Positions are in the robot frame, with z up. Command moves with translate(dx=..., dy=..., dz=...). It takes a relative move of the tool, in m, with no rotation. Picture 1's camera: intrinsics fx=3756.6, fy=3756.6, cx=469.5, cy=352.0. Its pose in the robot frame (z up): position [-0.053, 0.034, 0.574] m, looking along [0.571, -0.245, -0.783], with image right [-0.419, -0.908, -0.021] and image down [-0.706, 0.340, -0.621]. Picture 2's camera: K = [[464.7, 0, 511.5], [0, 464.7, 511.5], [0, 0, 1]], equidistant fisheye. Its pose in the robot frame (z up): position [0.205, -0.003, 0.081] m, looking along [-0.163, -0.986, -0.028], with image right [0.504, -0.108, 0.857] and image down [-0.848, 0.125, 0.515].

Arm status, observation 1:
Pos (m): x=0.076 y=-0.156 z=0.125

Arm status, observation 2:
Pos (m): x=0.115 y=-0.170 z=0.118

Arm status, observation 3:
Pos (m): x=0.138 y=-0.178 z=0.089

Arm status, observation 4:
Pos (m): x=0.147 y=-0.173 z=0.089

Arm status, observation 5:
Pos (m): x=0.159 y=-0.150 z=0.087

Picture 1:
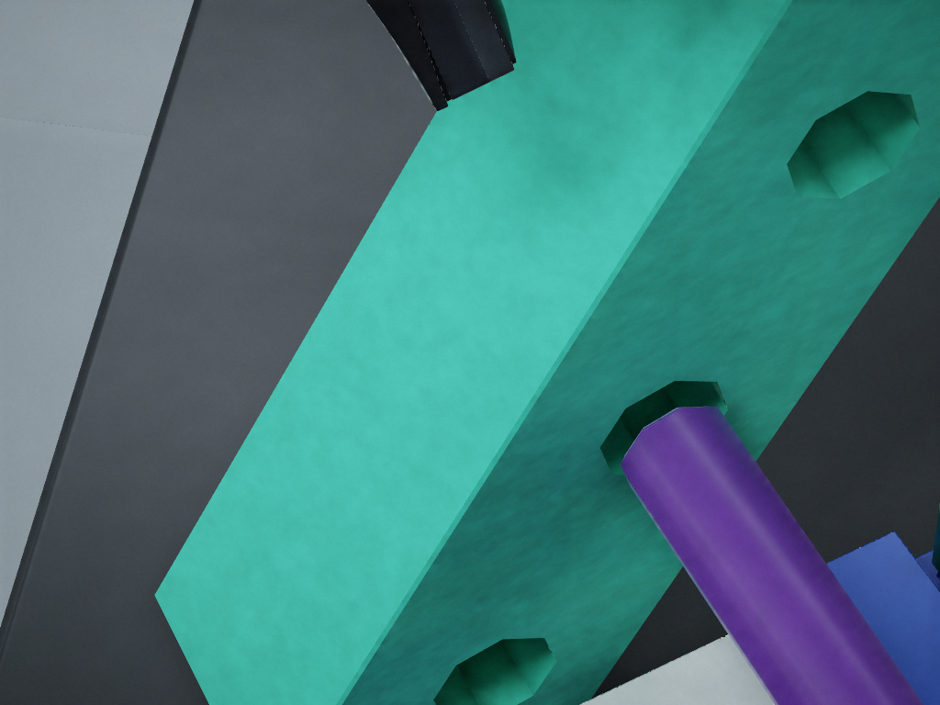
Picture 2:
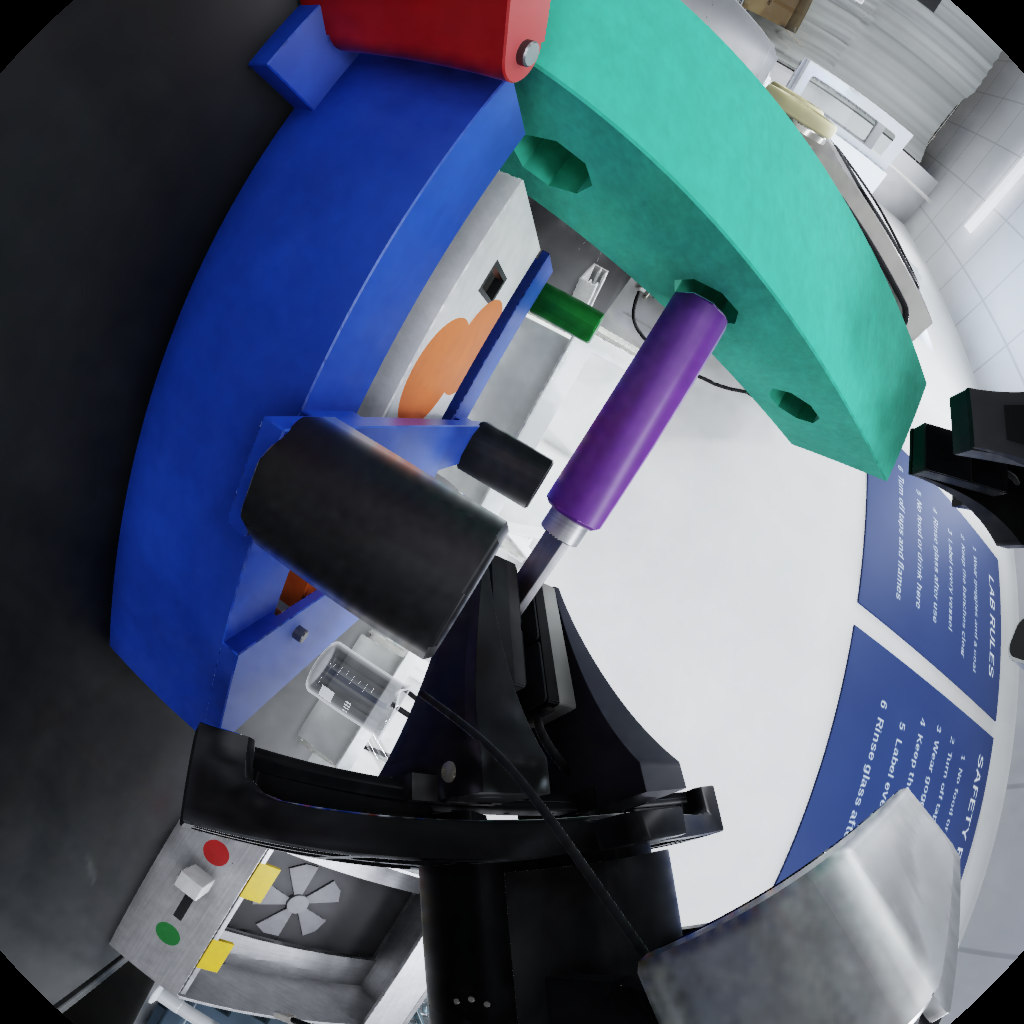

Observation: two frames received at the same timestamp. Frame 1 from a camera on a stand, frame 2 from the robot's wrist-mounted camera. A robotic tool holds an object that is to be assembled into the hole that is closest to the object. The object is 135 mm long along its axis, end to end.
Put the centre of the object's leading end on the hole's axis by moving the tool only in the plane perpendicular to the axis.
translate(dx=0.000, dy=0.000, dz=0.000)
